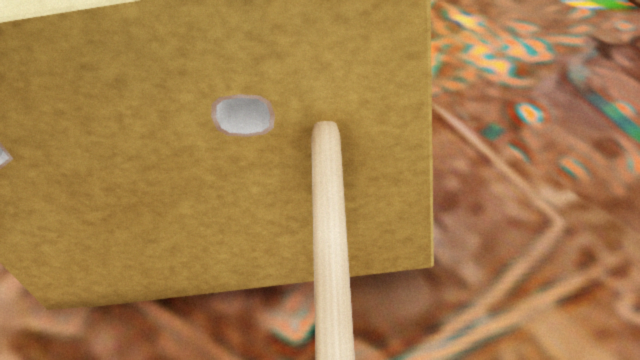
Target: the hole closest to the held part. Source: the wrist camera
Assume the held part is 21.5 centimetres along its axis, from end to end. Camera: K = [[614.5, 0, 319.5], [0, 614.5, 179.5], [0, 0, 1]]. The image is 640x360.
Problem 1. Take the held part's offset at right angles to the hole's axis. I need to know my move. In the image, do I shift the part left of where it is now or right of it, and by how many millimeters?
Left of it, 14.9 mm
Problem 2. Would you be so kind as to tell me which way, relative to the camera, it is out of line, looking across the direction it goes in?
Away from the camera
